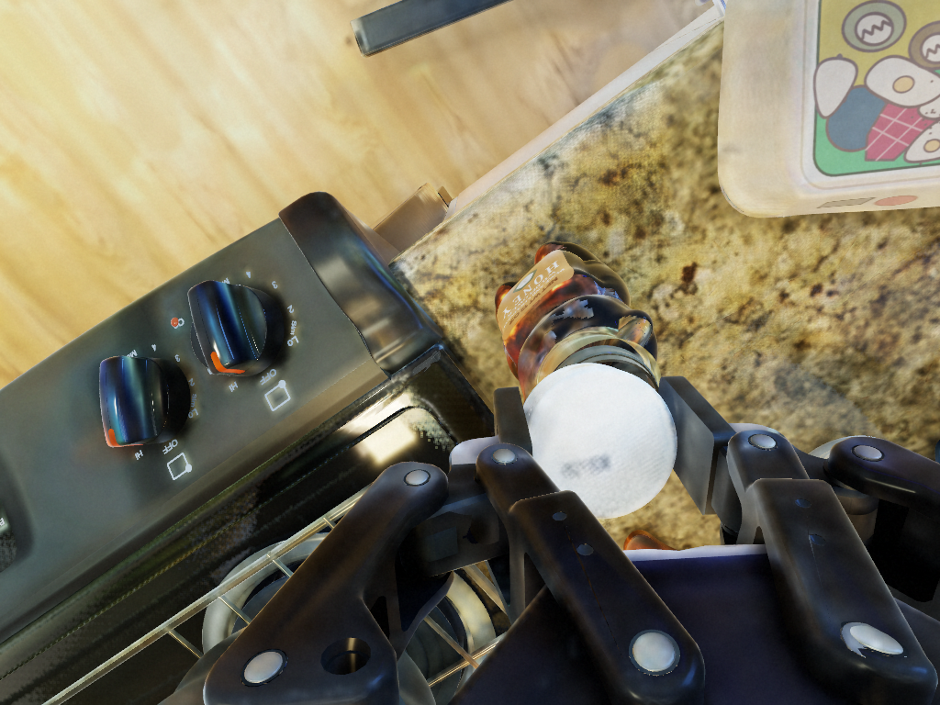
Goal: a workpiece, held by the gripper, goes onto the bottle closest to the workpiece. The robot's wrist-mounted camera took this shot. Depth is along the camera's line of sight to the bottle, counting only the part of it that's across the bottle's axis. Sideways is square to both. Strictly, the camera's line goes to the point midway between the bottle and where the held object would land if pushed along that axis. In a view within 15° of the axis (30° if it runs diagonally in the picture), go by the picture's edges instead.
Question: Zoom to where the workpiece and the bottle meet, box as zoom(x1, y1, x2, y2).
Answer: zoom(390, 310, 650, 570)
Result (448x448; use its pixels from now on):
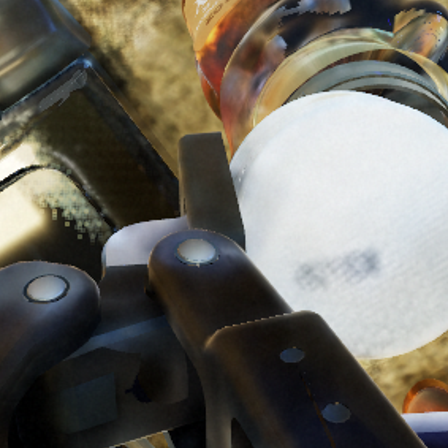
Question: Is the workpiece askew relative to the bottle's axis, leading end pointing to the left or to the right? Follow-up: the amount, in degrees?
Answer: Left, 8°
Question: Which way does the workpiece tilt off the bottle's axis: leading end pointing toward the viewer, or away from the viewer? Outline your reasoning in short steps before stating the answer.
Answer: Leading end at [340, 211]
10 mm back along its center line: [353, 221]
If it were straight, that would be at [352, 240]
The difference has a component of 15.9 px toward the viewer
At about 5.52 px/mm, that's 15.9 / 5.52 = 2.9 mm
Its back end leans asin(2.9 / 10) = 17° that way, so its leading end points away from the viewer
Final answer: Away
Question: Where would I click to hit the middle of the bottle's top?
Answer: [374, 171]
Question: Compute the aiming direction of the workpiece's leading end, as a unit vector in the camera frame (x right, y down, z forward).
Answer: [0.00, -0.02, 1.00]
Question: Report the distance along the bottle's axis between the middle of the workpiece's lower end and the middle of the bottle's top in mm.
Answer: 10.0 mm
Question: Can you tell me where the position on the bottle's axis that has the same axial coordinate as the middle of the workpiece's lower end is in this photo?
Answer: [387, 196]
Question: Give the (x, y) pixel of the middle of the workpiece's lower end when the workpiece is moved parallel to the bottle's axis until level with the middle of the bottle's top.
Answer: [330, 185]
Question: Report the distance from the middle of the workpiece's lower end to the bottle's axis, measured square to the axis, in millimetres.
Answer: 8.2 mm
